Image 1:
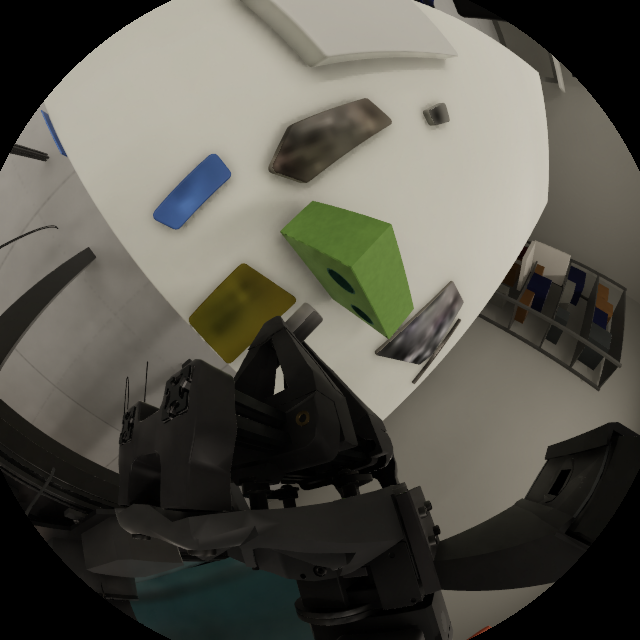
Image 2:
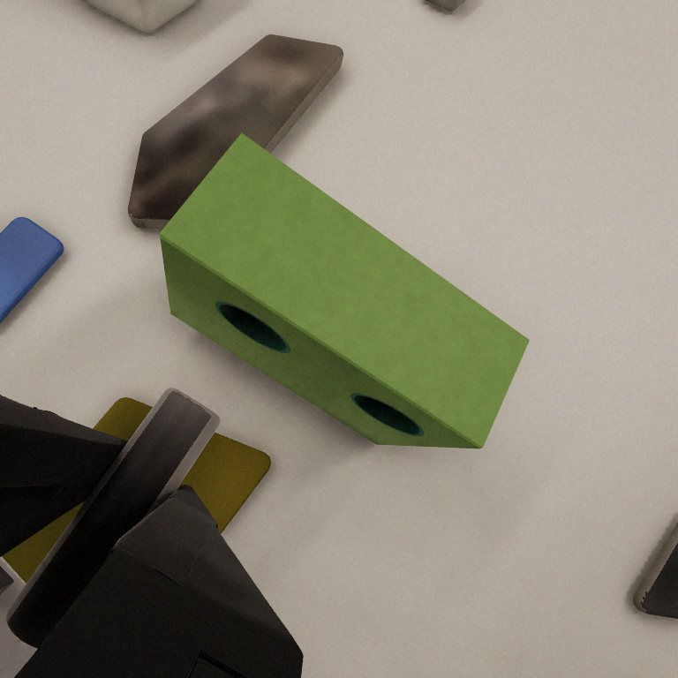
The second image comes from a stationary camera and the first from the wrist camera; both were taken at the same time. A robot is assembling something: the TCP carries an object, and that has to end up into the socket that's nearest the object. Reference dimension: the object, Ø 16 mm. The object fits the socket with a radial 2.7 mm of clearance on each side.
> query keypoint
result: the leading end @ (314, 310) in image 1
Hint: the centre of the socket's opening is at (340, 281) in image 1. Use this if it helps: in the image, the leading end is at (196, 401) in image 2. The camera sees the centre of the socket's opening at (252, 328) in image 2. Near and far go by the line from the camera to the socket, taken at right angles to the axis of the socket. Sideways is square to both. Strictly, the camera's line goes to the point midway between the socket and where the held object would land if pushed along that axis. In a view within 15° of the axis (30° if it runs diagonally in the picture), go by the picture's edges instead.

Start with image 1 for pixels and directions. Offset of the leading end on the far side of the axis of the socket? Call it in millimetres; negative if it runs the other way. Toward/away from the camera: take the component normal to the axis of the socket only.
-2.1

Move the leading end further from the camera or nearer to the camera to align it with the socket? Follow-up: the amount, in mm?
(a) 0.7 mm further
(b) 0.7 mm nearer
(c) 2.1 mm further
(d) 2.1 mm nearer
c

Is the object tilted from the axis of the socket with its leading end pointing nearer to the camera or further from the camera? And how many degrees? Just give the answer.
nearer, 1.0°

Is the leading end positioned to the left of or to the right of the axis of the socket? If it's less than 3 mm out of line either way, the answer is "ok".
ok

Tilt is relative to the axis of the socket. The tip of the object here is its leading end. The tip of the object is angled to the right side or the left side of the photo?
It is angled to the right side.

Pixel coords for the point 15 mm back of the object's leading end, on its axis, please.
(297, 327)

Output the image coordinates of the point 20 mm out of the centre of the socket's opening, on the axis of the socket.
(319, 304)

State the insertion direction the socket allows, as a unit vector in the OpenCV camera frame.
[0.67, -0.74, 0.05]

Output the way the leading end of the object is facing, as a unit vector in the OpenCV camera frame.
[0.69, -0.72, 0.04]

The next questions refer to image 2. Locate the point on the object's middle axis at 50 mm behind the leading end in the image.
(65, 592)

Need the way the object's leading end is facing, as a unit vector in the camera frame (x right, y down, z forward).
[0.50, -0.82, 0.29]

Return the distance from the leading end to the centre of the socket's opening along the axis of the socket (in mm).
24.6 mm

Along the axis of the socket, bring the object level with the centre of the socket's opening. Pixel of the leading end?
(249, 324)

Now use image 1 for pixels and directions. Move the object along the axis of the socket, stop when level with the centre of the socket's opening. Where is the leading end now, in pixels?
(341, 281)
